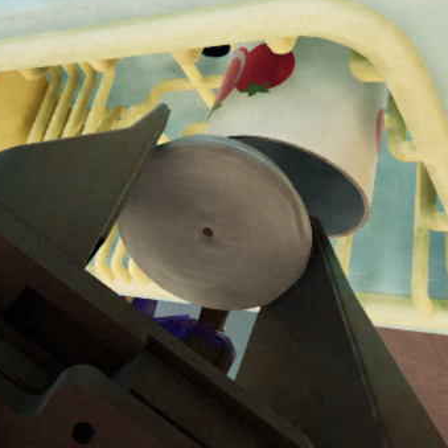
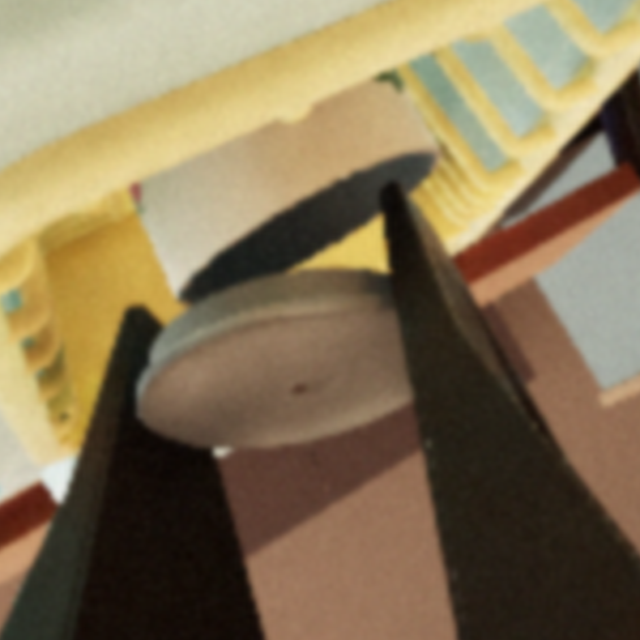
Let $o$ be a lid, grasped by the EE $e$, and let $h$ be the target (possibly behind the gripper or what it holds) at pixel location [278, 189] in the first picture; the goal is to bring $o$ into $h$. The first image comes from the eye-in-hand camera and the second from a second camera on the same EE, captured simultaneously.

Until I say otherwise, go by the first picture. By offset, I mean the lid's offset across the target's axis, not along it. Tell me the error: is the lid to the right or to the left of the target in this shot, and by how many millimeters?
To the left, 13.1 millimeters

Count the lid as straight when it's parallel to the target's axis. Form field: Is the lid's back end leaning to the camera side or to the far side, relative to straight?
The back end leans 23° to the camera side.

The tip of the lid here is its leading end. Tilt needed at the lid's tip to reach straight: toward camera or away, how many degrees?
Toward, 23°

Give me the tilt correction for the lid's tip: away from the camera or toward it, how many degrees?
Toward the camera, 23°
